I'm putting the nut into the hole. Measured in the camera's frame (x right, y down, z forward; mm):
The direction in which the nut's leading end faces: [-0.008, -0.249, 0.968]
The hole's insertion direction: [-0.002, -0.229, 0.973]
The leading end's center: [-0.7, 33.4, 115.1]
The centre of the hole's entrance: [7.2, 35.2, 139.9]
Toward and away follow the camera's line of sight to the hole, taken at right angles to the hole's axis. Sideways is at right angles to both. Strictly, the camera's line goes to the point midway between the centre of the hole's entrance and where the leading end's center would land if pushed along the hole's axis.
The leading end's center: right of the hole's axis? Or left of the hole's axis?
left

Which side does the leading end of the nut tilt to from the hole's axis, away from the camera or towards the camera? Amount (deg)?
1 deg towards

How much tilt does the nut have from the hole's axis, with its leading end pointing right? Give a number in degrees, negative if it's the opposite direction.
0

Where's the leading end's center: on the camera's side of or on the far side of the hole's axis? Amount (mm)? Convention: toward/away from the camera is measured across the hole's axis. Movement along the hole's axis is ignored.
8 mm to the camera's side
